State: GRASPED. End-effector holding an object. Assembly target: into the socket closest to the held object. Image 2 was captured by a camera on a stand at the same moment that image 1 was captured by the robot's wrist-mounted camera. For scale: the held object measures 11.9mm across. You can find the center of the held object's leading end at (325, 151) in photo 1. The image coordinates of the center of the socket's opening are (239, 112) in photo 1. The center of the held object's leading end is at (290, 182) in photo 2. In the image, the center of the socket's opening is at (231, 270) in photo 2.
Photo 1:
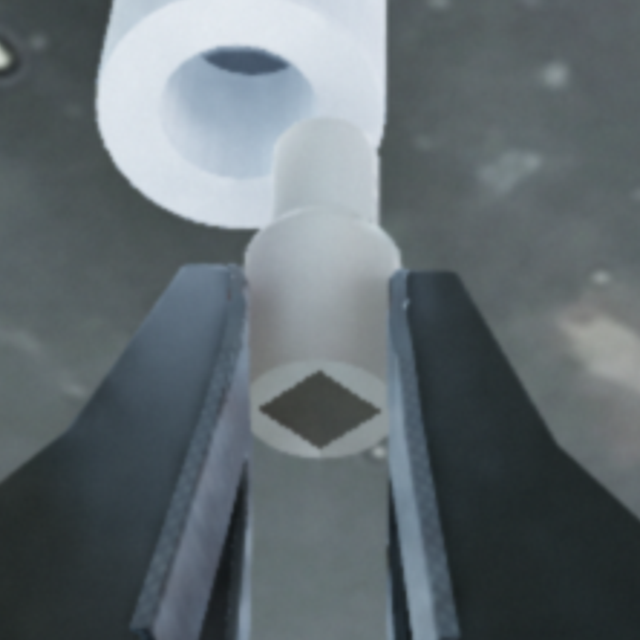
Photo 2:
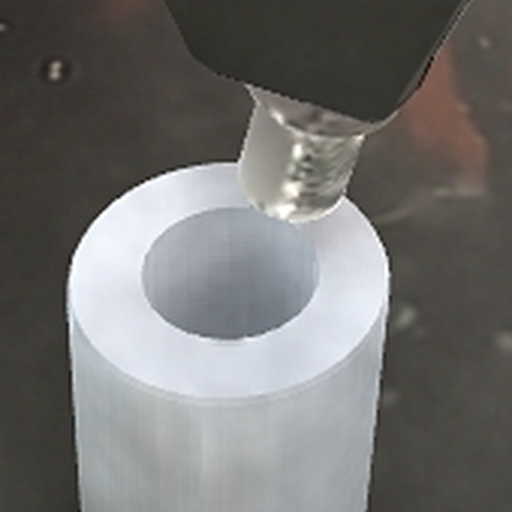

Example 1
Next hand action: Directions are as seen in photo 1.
Swing the object's rear end 10.6° closer to the camera, pivoting on its leading end. Shift the object 7 mm left and 1 mm closer to the camera. Then slide it straight in.
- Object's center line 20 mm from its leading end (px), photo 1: (320, 354)
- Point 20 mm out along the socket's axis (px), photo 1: (221, 272)
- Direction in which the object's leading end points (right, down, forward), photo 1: [0.04, -0.59, 0.81]
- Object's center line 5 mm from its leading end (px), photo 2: (304, 138)
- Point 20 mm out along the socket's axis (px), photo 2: (236, 63)
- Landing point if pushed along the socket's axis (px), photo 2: (288, 213)
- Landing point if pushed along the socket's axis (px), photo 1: (326, 126)
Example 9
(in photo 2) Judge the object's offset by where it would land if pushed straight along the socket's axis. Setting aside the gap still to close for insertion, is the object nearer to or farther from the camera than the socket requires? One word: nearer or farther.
farther
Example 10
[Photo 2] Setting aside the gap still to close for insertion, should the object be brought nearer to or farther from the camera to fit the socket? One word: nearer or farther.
nearer
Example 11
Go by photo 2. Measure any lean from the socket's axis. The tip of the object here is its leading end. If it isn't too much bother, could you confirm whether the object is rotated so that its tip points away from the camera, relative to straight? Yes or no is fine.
Yes
